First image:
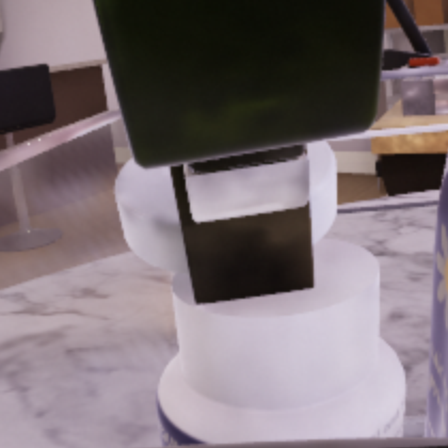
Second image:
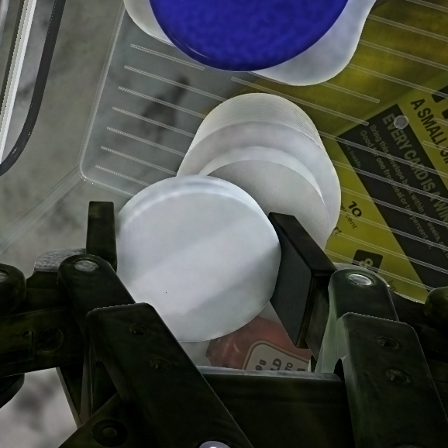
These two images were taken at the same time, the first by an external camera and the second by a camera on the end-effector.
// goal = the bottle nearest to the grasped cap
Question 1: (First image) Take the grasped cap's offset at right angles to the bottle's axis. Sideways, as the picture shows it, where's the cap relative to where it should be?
Too far left
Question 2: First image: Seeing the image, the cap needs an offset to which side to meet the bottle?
The right
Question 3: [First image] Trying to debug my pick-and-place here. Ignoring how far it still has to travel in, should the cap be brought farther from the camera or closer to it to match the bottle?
Closer
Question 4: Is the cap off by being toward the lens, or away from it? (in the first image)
Away from the lens, 16 mm.
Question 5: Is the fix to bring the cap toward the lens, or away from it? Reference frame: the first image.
Toward the lens, 16 mm.
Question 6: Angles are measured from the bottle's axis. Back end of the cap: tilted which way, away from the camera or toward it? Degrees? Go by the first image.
Toward the camera, 15°
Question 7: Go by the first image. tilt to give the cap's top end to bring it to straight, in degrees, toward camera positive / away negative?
-15°
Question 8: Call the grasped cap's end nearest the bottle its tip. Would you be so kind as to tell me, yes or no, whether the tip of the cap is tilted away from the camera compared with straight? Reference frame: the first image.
Yes
